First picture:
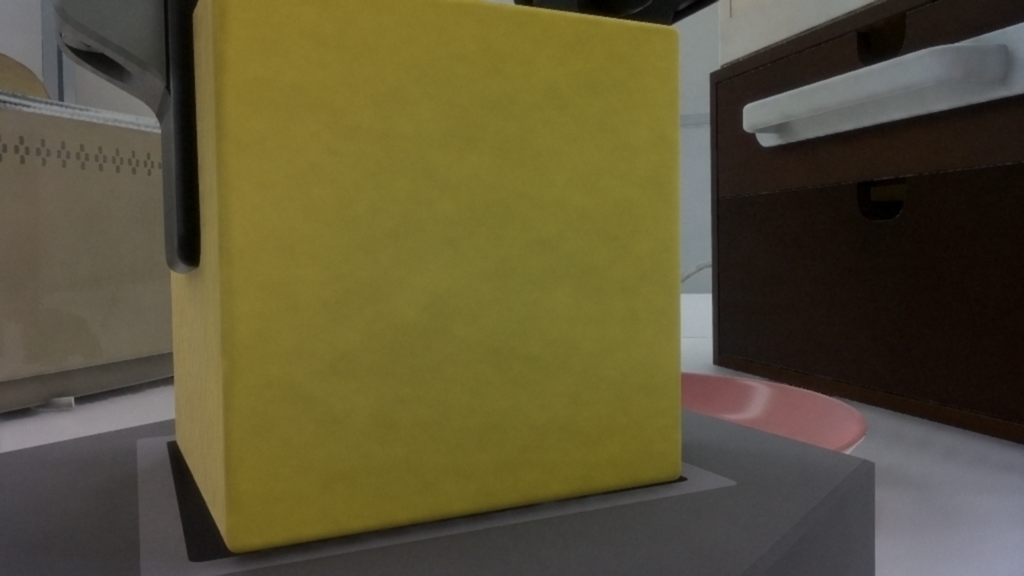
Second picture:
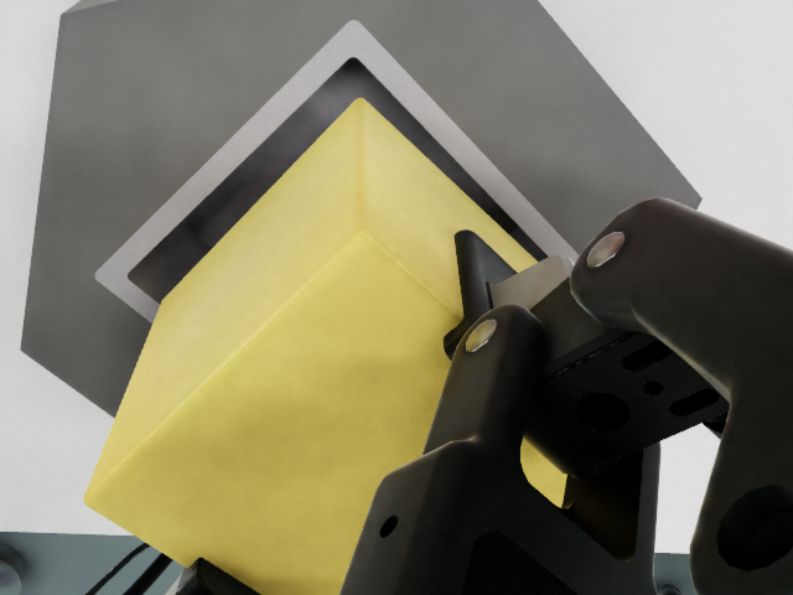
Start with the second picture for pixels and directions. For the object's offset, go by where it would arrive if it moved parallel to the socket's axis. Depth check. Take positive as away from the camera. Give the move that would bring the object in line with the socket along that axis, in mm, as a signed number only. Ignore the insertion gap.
-3.4

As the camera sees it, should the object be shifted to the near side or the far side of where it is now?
the near side

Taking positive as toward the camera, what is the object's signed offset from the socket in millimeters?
-3.4 mm

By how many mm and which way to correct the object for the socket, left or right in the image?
3.1 mm left

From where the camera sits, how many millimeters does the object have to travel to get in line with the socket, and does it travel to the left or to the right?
3.1 mm, to the left

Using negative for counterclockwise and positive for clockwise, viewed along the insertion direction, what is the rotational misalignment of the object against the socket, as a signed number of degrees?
-2°

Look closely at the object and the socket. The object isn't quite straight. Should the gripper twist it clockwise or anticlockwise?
clockwise

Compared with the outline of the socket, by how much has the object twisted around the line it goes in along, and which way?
Anticlockwise, 2°.
